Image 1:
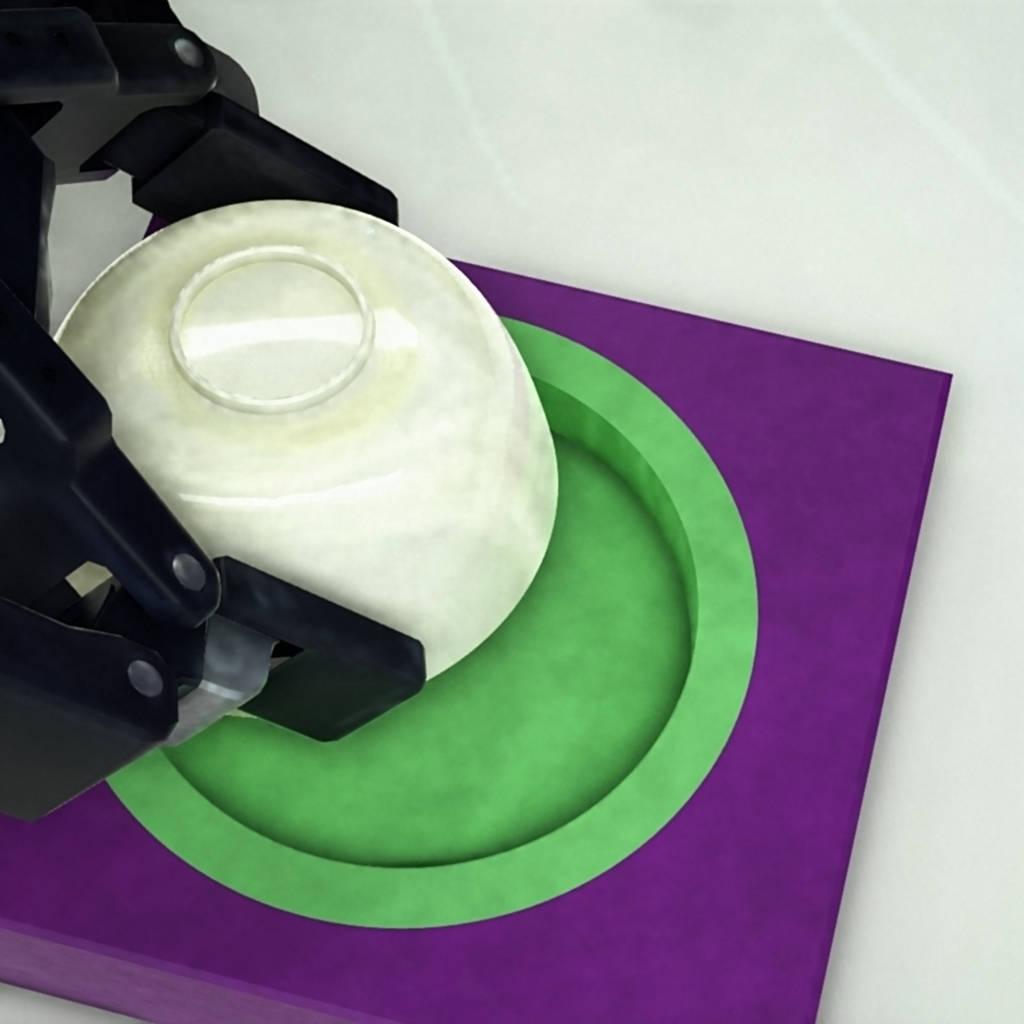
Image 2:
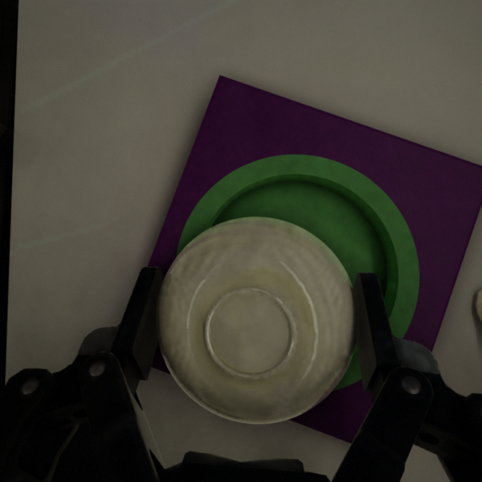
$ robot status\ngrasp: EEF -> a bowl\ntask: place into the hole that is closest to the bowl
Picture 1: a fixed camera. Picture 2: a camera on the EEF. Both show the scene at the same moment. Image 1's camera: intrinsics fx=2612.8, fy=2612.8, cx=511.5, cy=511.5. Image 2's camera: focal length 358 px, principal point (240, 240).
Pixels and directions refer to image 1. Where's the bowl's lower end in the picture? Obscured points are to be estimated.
(286, 482)
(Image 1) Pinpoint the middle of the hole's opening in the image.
(408, 595)
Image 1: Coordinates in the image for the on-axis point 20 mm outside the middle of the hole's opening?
(407, 526)
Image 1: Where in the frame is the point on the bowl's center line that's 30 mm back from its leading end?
(277, 357)
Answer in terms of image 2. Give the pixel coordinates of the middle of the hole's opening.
(296, 273)
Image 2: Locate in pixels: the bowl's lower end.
(255, 314)
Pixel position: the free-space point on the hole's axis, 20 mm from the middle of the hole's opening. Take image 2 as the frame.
(303, 274)
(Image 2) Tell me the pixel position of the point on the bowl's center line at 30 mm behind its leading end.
(251, 327)
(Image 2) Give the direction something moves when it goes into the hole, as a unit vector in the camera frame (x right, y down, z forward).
[0.02, 0.05, 1.00]
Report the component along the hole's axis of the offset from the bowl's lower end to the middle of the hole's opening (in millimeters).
5.7 mm
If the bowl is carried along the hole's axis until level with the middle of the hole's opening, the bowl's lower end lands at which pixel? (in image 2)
(255, 312)
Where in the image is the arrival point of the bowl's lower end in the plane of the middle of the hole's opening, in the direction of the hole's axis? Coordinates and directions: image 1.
(288, 502)
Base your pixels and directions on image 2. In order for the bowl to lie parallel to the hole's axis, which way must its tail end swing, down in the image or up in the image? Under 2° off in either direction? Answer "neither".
neither
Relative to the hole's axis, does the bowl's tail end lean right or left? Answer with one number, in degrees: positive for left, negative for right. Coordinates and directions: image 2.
4
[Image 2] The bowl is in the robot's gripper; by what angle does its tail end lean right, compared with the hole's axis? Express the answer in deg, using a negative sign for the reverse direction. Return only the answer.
-4
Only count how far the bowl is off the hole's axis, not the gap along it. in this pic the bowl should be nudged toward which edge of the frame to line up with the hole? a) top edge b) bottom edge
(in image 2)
a
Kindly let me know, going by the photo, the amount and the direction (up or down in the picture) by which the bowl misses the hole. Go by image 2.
Down, 16.9 mm
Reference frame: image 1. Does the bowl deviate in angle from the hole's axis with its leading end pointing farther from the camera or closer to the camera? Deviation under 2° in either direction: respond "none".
closer
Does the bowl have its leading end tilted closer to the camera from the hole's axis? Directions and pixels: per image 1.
yes
